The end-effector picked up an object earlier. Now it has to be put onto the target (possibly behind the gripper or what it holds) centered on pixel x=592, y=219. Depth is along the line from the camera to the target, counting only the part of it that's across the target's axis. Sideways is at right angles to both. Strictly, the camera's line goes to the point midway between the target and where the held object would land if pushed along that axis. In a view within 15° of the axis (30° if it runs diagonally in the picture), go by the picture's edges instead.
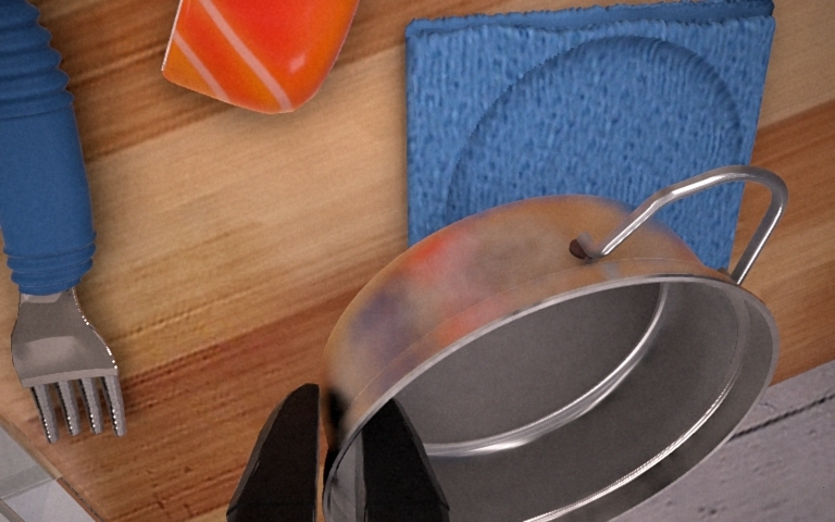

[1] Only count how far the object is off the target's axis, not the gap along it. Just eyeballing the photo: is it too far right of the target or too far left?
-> It's too far left.

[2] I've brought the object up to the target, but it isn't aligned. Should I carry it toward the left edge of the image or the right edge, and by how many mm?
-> The right edge, 37.7 mm

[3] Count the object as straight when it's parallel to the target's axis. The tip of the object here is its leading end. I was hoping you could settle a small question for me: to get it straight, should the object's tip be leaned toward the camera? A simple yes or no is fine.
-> No

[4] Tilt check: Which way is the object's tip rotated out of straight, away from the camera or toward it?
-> The tip is rotated 11.4° toward the camera.
